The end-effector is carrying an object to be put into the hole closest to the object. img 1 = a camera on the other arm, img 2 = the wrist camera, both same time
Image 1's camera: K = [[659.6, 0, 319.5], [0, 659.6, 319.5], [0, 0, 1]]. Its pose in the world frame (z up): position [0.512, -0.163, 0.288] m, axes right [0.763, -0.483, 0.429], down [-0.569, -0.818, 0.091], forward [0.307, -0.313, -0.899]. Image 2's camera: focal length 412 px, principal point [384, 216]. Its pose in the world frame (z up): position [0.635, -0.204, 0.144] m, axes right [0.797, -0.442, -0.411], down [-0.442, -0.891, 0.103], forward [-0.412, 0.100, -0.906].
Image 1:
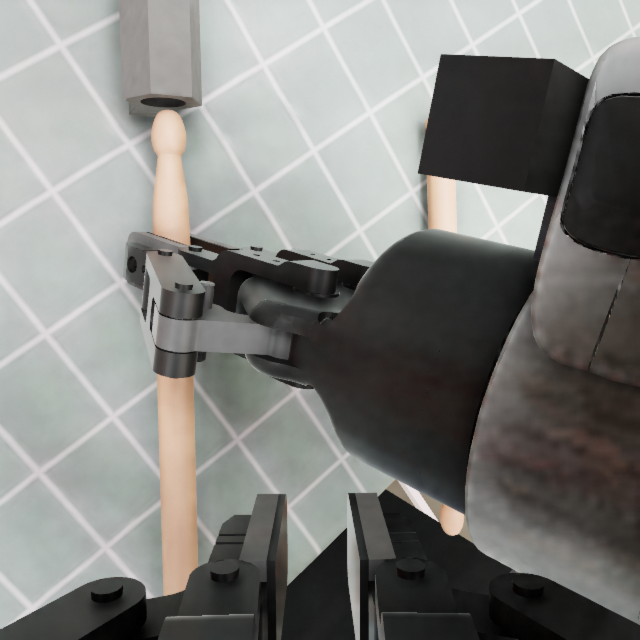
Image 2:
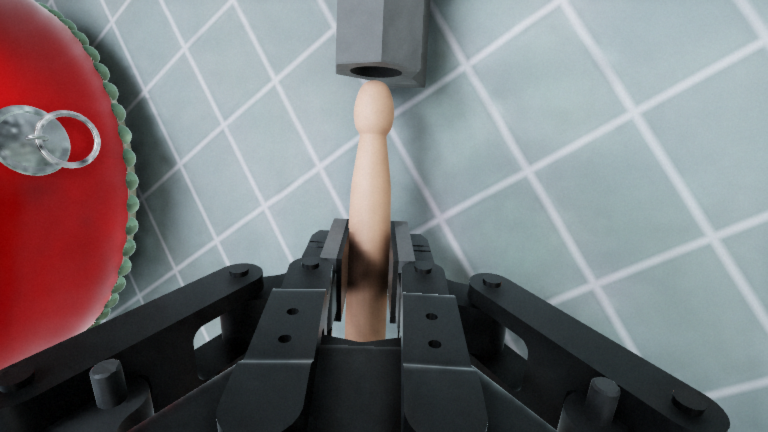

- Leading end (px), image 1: [168, 110]
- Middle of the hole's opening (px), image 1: [163, 102]
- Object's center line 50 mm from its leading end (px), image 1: [171, 234]
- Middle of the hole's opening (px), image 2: [376, 72]
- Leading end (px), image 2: [375, 81]
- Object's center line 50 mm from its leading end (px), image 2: [369, 225]
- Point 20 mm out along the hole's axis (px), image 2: [373, 131]
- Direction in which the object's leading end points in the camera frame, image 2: [0.04, -0.99, -0.14]
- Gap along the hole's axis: 3.5 mm
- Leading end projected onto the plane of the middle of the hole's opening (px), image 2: [375, 70]
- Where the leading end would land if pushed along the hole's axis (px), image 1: [167, 101]
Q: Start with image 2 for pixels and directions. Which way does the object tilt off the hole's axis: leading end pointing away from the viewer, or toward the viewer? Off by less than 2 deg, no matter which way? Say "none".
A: none
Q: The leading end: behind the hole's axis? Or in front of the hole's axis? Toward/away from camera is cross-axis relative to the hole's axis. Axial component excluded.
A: In front
